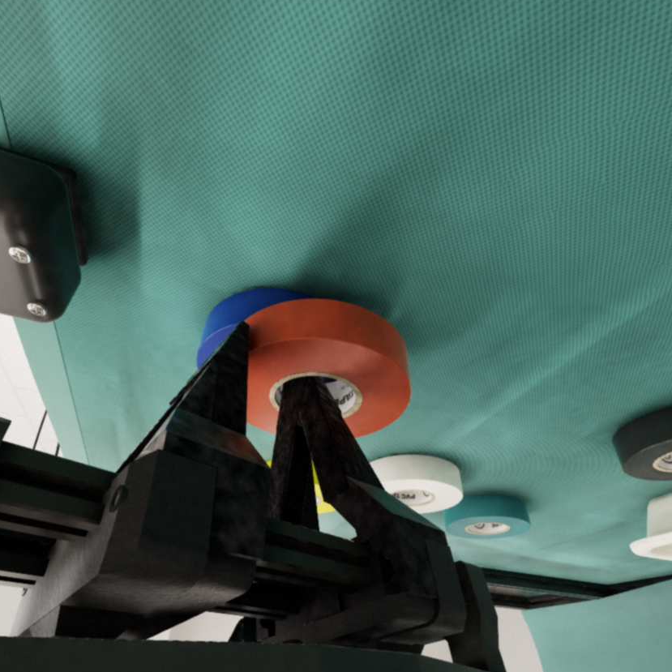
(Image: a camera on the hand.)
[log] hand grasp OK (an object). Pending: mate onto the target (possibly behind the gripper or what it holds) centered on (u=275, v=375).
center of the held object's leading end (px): [317, 362]
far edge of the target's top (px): [274, 414]
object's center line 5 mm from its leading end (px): [316, 371]
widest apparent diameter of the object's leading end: 178 px
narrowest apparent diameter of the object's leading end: 110 px
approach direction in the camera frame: [0.06, -0.82, 0.57]
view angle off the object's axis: 53°
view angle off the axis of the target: 55°
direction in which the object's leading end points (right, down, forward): [0.05, -0.82, 0.57]
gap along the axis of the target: 2 mm
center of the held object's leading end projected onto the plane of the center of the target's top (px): [317, 357]
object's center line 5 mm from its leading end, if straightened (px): [316, 371]

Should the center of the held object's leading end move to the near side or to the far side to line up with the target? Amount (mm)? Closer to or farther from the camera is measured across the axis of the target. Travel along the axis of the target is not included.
far side, 16 mm
